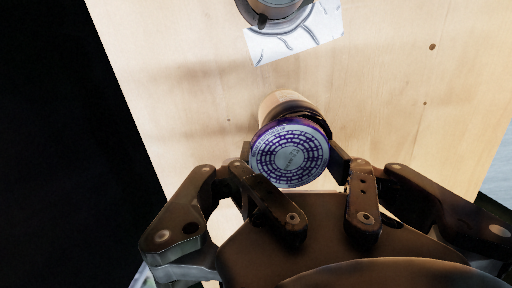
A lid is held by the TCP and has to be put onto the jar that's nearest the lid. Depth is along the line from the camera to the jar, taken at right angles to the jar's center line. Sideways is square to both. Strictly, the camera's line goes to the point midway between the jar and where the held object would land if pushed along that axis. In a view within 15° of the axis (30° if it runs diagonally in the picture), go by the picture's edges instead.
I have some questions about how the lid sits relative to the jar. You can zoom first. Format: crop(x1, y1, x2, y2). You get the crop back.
crop(210, 60, 360, 210)
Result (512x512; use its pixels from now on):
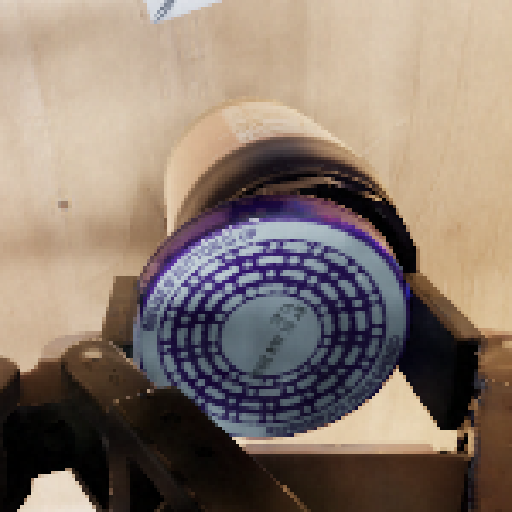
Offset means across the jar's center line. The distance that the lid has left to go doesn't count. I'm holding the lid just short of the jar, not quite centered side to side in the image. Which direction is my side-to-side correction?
Rightward.
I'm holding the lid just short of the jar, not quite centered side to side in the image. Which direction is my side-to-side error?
Leftward.
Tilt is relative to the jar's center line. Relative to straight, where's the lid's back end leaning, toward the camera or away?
It's leaning away from the camera.
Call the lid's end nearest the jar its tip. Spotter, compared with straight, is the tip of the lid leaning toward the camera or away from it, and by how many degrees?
Toward the camera, 7°
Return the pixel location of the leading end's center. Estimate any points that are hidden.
[265, 317]
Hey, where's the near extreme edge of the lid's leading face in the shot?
[211, 206]
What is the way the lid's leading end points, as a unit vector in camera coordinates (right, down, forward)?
[0.00, -0.52, 0.85]
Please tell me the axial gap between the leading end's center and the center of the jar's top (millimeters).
12
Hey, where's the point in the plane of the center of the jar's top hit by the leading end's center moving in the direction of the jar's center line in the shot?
[258, 297]
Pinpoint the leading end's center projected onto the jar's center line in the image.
[318, 313]
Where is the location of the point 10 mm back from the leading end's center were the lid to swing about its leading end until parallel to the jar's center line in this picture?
[272, 336]
